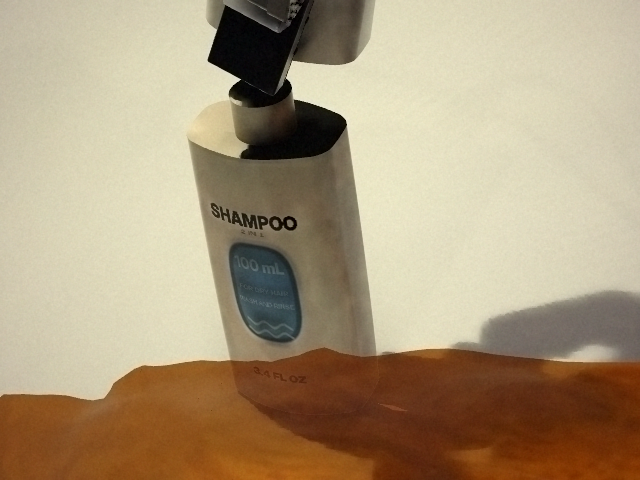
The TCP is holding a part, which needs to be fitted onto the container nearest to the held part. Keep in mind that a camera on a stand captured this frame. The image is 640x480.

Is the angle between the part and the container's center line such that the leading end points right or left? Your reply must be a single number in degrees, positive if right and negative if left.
-12
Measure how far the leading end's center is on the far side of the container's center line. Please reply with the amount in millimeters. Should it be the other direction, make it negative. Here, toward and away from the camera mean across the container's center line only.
2.9
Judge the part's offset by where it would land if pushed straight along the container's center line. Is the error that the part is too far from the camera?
Yes
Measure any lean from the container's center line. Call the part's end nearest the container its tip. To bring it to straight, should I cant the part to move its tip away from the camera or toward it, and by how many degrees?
Tip toward the camera, 7°
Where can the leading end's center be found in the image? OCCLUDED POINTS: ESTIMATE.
(288, 25)
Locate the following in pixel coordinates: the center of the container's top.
(259, 90)
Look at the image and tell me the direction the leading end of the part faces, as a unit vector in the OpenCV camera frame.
[-0.09, 0.75, 0.66]
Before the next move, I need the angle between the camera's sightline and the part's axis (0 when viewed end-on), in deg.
55°
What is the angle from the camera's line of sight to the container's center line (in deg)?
59°
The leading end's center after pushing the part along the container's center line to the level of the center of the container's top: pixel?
(296, 79)
